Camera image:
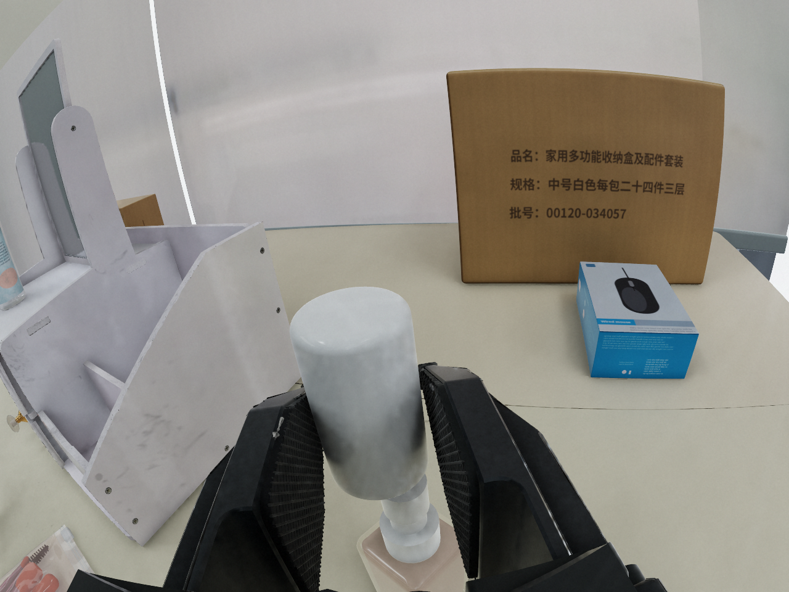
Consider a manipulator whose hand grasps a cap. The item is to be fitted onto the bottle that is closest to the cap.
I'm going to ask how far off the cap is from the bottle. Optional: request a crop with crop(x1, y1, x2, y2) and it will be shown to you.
crop(140, 230, 500, 590)
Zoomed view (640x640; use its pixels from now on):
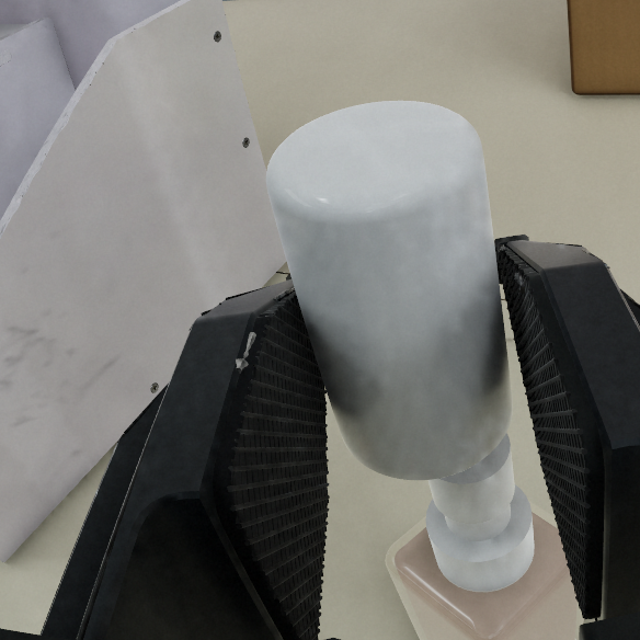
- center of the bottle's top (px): [465, 444]
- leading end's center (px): [425, 411]
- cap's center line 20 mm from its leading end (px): [402, 305]
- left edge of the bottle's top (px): [420, 453]
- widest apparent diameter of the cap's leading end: 174 px
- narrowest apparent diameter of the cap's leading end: 129 px
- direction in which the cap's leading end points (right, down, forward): [0.11, 0.89, 0.44]
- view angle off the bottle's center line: 36°
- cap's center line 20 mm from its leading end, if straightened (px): [402, 308]
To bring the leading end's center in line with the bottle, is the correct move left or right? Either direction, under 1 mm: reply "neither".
right
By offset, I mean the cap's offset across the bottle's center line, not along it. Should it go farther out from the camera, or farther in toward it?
Farther out from the camera, 6.0 mm.
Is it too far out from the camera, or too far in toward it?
Too far in toward the camera, 6.0 mm.
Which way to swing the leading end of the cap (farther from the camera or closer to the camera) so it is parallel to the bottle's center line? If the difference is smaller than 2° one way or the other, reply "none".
none
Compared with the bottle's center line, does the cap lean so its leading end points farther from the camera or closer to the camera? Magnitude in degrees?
1° closer
